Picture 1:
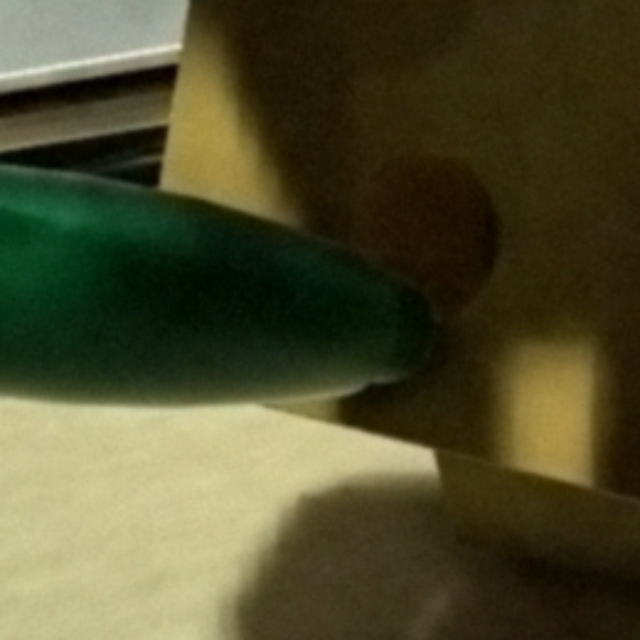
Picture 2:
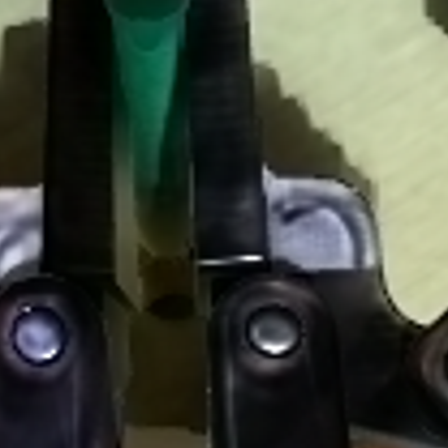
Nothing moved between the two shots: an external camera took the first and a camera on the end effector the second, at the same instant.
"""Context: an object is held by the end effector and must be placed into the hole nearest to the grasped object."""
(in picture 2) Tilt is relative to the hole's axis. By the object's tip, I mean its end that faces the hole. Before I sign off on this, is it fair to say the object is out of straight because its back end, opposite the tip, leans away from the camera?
No
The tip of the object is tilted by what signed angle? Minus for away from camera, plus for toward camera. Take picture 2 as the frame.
-4°
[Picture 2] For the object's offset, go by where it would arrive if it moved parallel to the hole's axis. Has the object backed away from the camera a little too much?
Yes
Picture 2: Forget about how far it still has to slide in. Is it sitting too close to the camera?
No
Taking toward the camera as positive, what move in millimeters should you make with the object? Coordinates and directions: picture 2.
7 mm
